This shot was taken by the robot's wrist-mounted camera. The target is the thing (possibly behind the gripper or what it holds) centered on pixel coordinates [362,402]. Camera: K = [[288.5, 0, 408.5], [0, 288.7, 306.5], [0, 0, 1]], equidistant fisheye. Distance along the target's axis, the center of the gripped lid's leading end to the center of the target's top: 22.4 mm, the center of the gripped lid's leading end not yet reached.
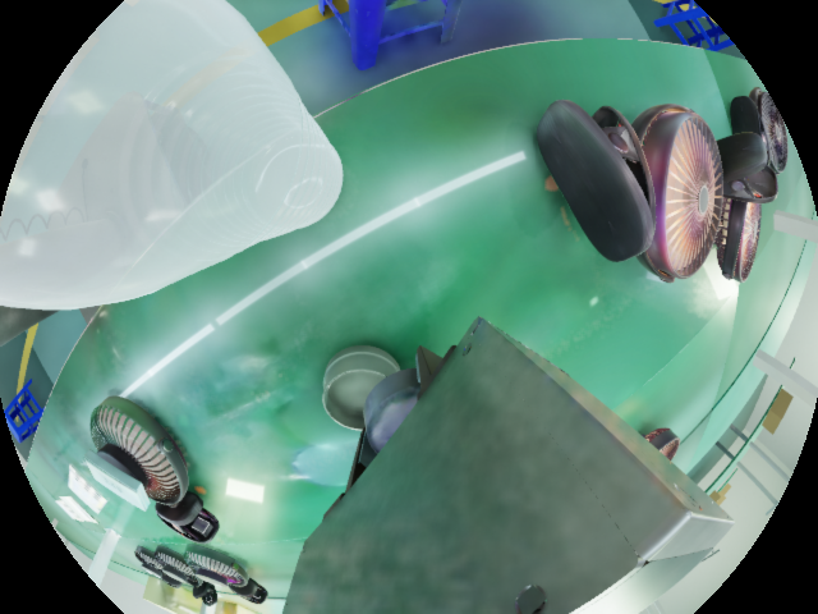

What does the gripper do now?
Swing the gripped lid's rear end 6° left, pivoting on its leading end. Move the gripped lid 33 mm left and 9 mm away from the camera. Then slide it straight on.
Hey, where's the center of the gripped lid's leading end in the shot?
(411, 409)
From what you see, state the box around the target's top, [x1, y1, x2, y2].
[322, 367, 403, 430]
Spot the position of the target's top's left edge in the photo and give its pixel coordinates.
(322, 403)
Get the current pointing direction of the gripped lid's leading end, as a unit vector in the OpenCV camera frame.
[-0.23, -0.31, 0.92]
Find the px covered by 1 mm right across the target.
1.4
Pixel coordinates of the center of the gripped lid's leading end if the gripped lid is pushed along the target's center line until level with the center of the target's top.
(407, 389)
